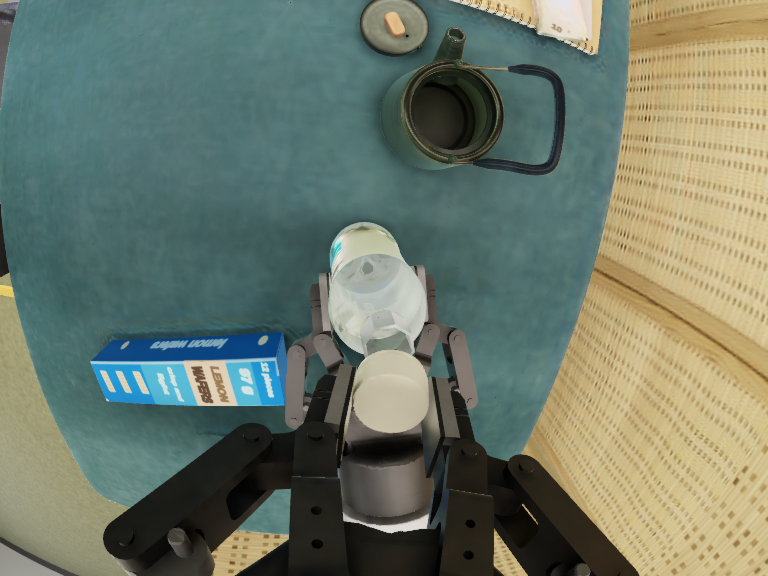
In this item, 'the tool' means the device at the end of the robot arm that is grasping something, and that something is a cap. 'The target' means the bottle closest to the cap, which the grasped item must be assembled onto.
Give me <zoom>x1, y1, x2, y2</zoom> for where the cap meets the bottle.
<zoom>340, 280, 460, 400</zoom>
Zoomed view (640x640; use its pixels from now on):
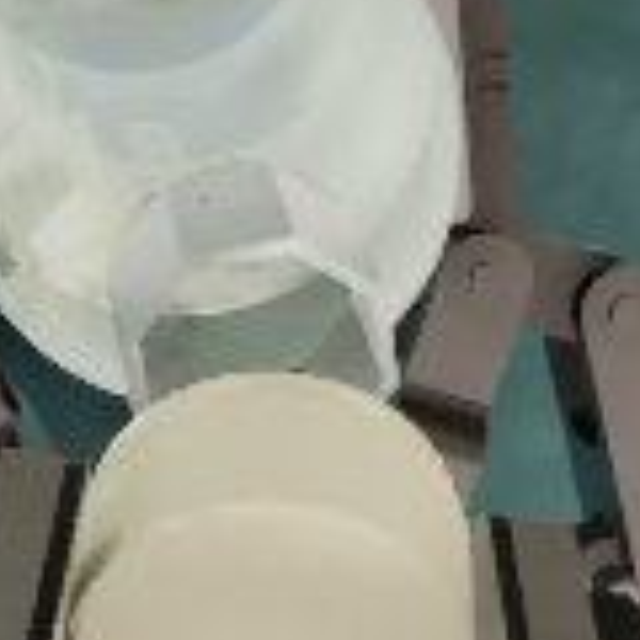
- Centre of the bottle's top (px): [260, 365]
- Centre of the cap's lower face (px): [272, 528]
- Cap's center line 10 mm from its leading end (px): [269, 603]
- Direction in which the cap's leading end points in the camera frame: [0.04, -0.35, 0.94]
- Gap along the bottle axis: 18.9 mm
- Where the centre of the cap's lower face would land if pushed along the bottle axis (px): [241, 404]
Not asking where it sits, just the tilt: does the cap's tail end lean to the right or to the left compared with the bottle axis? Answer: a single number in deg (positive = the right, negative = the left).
-9
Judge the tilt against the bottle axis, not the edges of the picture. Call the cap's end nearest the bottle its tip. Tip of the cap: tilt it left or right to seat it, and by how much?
Left by 9°
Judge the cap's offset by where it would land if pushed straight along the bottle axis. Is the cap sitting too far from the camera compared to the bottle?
Yes
